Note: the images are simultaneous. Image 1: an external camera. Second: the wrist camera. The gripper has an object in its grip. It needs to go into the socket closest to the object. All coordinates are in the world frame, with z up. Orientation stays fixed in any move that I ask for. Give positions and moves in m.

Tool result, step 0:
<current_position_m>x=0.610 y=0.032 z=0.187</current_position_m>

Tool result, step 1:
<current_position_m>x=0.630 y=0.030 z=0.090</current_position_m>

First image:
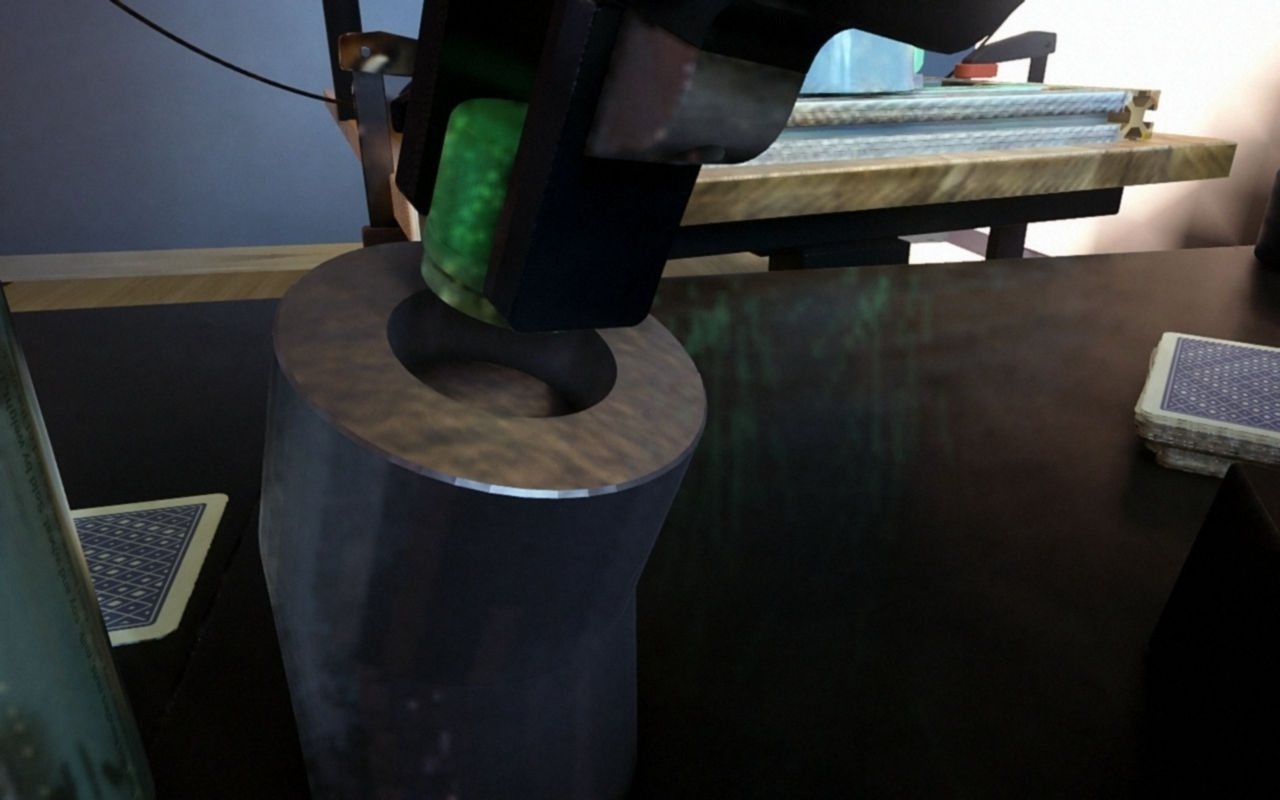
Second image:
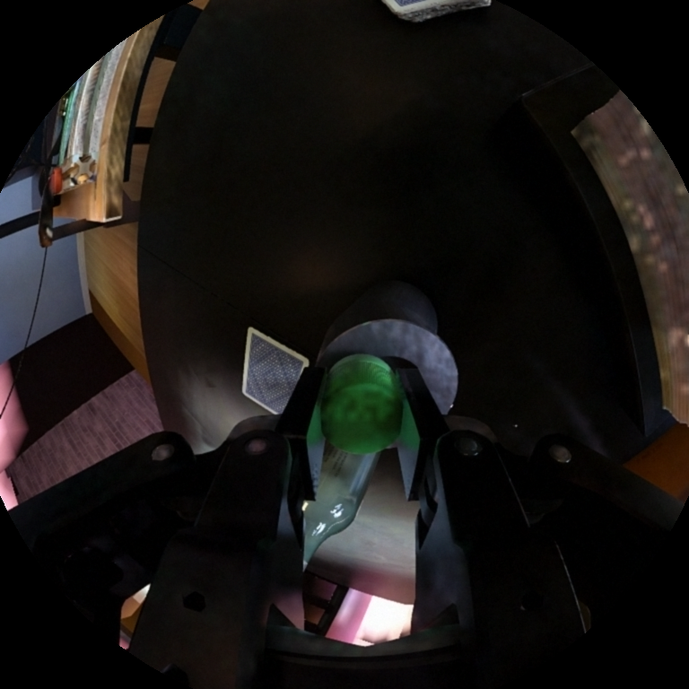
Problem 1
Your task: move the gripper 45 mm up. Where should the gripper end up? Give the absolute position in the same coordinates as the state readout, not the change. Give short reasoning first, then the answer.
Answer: Now at x=0.630 y=0.030 z=0.090
Move by x=0.000 y=0.000 z=0.045
x: 0.630 + 0.000 = 0.630
y: 0.030 + 0.000 = 0.030
z: 0.090 + 0.045 = 0.135
Answer: x=0.630 y=0.030 z=0.135
